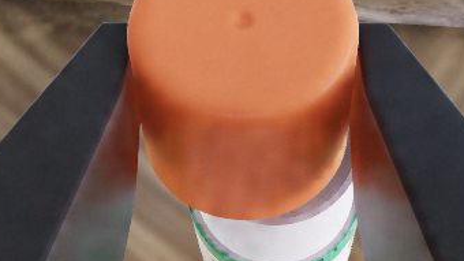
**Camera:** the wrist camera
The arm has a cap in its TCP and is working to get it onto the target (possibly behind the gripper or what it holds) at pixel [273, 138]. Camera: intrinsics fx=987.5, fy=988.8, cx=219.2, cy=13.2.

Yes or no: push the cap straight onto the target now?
No. Tilt the cap's upper end 9° nearer to the camera, pivoting on its leading end. Shift the cap 3.6 mm to the right and 0.6 mm nearer to the camera. Then push it straight on.
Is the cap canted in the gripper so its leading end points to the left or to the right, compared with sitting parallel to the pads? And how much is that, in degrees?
0°
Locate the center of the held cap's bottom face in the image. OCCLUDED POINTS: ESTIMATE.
(245, 127)
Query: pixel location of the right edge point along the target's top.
(363, 134)
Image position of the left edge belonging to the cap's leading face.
(144, 130)
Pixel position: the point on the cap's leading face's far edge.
(241, 44)
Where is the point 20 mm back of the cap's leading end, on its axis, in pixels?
(242, 35)
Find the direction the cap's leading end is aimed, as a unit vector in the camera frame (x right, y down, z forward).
[0.03, 0.60, 0.80]
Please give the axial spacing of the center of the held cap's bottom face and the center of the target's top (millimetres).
3.0 mm
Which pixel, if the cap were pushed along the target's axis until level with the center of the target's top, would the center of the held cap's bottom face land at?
(245, 135)
